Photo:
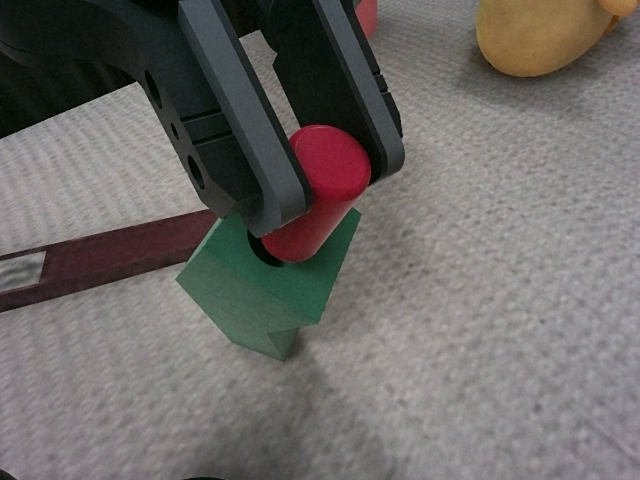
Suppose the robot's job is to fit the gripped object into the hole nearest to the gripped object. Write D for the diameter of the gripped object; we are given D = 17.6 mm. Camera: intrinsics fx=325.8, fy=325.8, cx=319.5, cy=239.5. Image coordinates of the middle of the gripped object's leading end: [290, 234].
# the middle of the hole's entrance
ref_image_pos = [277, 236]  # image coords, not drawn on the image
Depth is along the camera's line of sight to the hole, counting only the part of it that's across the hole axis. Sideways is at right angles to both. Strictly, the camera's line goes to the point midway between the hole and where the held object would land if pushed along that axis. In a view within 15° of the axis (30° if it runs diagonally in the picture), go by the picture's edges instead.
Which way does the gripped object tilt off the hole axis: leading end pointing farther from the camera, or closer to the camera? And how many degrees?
farther, 7°
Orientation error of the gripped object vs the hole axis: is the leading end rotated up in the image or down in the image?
down
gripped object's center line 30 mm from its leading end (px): [324, 171]
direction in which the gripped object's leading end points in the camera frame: [-0.31, 0.41, 0.86]
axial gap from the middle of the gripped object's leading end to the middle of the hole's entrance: 5.2 mm
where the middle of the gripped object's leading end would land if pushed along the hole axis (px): [281, 240]
